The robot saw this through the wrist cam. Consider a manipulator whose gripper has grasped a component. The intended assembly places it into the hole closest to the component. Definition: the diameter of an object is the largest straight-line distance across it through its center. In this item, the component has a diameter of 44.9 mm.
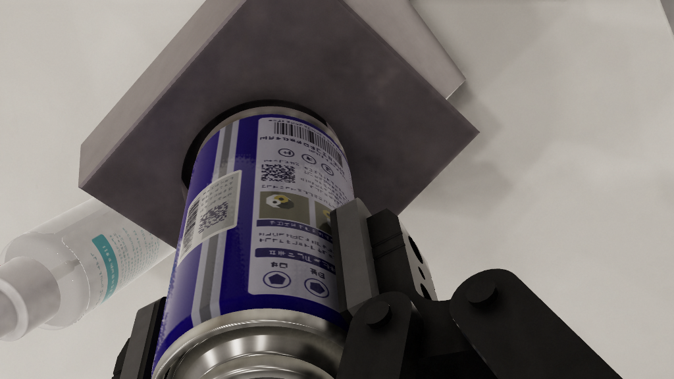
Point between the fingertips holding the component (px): (269, 293)
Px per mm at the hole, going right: 3.4
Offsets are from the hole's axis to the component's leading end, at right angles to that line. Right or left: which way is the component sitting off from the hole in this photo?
right
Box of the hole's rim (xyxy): [181, 99, 344, 247]
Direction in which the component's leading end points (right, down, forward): [-0.06, -0.51, 0.86]
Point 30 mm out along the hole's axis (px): (285, 226)
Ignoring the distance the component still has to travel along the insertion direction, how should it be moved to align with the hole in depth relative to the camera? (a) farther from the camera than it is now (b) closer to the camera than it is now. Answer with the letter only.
a
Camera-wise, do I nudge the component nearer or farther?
farther
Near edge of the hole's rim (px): (235, 105)
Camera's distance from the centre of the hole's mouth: 23.3 cm
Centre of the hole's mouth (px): (265, 177)
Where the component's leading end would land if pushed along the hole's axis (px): (267, 164)
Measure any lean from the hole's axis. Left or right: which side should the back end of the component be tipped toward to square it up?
Right
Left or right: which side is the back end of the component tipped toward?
Left
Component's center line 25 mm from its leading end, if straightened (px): (289, 217)
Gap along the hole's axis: 7.6 mm
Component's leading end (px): (272, 175)
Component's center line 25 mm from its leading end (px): (271, 223)
